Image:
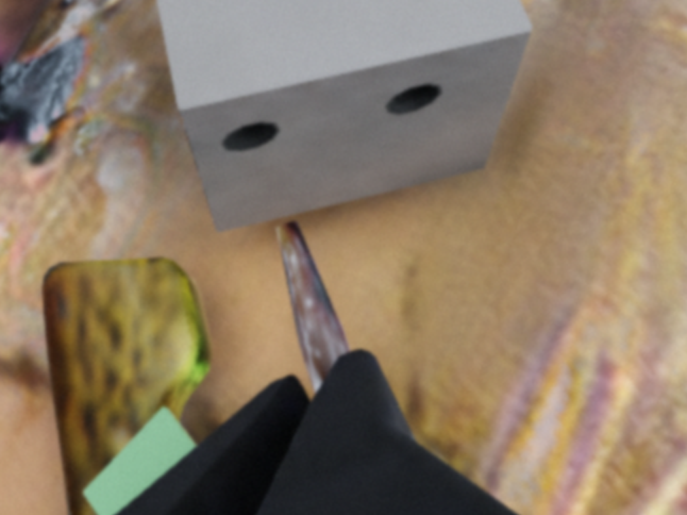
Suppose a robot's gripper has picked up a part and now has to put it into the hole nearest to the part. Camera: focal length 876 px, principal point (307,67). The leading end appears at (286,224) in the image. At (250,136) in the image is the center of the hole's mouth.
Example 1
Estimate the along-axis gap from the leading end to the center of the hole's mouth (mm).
14 mm
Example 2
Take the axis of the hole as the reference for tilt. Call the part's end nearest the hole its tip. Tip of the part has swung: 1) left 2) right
1
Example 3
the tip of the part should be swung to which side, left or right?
right
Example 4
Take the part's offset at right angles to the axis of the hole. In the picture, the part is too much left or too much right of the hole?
Too much right
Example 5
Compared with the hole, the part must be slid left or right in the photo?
Left
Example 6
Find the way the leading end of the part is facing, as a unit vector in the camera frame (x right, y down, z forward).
[-0.29, -0.83, 0.47]
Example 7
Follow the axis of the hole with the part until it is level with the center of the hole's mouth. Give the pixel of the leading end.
(262,126)
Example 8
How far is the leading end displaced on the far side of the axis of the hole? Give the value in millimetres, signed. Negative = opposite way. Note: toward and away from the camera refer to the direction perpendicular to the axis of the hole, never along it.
-2
